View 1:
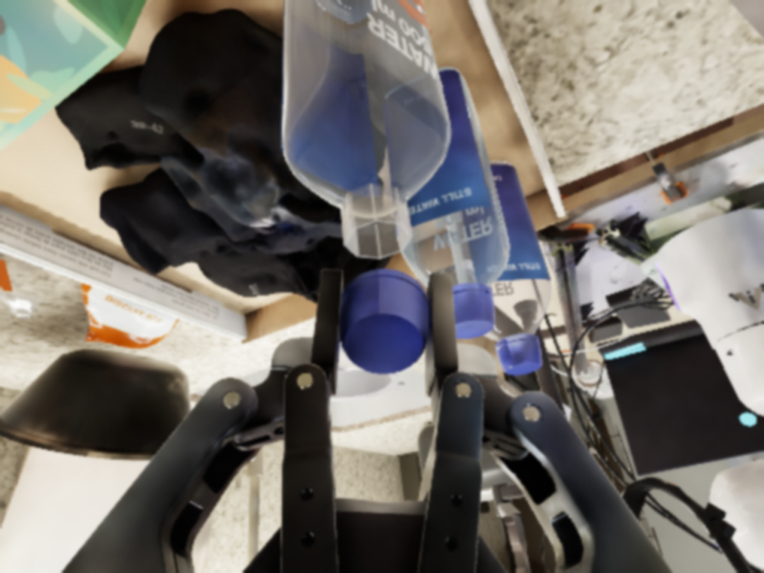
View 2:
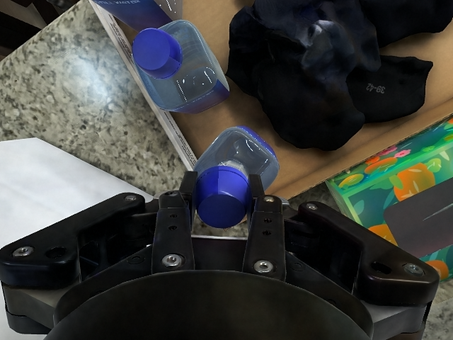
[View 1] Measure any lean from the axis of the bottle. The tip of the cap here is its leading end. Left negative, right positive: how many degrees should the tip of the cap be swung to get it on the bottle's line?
-4.6°
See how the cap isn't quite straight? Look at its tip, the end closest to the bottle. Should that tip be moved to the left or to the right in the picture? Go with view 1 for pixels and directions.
Left
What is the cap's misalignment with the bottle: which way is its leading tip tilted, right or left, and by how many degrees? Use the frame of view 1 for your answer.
Right, 4.6 degrees
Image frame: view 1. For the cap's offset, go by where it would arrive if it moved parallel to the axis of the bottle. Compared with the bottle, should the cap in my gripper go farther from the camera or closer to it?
It should go closer to the camera.
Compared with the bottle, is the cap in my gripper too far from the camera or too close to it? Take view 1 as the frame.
It's too far from the camera.
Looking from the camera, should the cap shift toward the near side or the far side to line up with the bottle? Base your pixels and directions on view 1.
Near side
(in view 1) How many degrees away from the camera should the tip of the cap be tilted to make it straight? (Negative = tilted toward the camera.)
-27.8°
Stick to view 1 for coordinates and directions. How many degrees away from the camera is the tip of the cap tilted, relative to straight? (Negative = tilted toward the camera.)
27.8°
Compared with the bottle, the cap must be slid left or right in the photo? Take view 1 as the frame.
Right
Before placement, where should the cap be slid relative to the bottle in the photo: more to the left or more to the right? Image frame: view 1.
It should be slid more to the right.
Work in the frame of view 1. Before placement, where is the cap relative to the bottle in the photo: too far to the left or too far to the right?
It's too far to the left.
